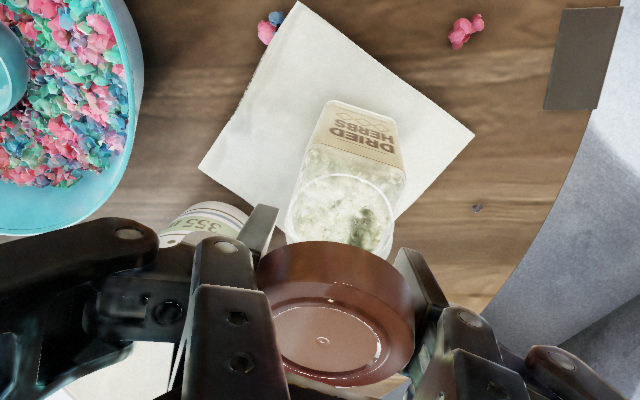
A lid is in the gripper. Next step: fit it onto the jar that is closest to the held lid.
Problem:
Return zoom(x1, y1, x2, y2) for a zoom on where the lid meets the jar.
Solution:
zoom(140, 40, 500, 400)
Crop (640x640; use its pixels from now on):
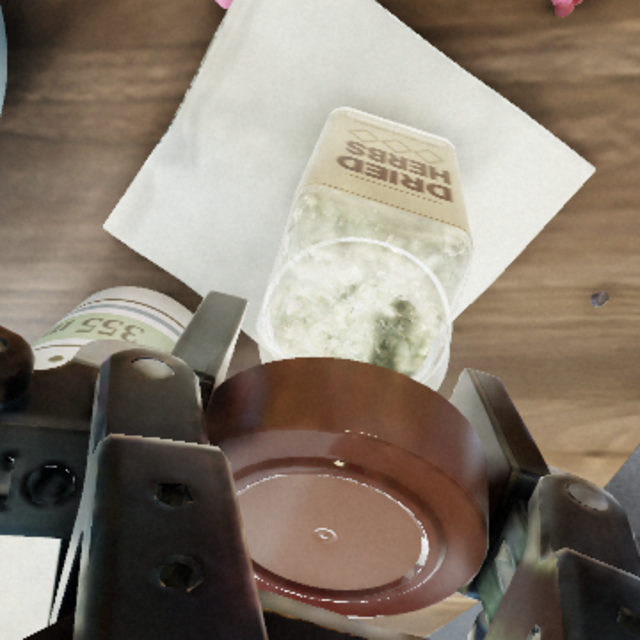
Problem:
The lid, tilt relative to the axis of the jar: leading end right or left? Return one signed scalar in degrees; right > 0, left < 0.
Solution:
1
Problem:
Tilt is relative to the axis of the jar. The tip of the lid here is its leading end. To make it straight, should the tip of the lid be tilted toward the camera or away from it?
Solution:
The tip should be tilted 10° away from the camera.
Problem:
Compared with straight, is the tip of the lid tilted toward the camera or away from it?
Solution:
The tip is tilted 10° toward the camera.
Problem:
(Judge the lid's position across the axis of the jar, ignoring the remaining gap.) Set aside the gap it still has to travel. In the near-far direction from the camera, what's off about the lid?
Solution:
It's too near the camera.
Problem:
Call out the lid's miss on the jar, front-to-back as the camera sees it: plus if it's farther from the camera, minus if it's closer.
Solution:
-2.6 mm
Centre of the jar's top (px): [352, 351]
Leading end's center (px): [336, 464]
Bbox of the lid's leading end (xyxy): [193, 356, 486, 550]
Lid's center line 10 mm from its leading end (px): [326, 521]
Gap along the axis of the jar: 36.1 mm
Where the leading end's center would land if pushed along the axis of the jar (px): [353, 339]
